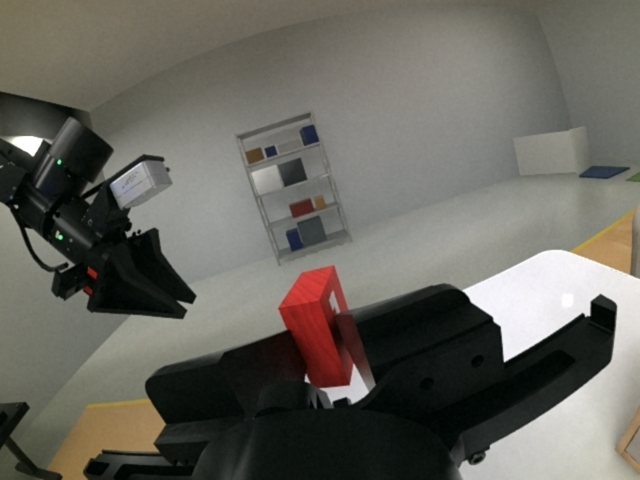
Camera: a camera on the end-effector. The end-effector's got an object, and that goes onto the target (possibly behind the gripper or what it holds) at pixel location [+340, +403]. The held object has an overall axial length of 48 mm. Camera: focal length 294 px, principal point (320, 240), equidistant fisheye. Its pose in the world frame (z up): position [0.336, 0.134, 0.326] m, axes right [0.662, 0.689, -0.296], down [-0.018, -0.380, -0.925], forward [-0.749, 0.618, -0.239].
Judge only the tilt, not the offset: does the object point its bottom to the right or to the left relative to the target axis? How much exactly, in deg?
0°

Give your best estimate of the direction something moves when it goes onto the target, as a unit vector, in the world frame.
[0.00, 0.00, -1.00]

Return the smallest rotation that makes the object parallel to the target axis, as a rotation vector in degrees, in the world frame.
[1, 1, 0]

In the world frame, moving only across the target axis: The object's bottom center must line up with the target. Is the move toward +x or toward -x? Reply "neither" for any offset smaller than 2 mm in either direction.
-x

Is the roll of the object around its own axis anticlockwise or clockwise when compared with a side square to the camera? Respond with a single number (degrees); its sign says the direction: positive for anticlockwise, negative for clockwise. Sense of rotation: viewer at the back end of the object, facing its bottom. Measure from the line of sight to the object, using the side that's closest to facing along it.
-21

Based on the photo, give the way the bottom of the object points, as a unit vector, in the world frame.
[0.02, -0.01, -1.00]

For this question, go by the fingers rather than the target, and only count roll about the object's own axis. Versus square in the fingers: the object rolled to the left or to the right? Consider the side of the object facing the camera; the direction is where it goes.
left

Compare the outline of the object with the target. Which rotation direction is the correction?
Counterclockwise

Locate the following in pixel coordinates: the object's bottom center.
(337, 362)

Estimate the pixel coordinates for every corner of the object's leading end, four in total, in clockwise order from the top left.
(327, 343), (357, 338), (350, 385), (312, 389)

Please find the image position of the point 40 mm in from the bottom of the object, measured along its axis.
(314, 298)

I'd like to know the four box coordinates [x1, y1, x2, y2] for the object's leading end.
[312, 338, 357, 389]

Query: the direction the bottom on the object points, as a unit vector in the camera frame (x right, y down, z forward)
[0.30, 0.93, 0.21]

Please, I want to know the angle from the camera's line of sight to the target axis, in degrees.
45°

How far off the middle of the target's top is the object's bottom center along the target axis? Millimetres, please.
31.3 mm

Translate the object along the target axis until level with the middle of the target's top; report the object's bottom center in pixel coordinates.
(351, 400)
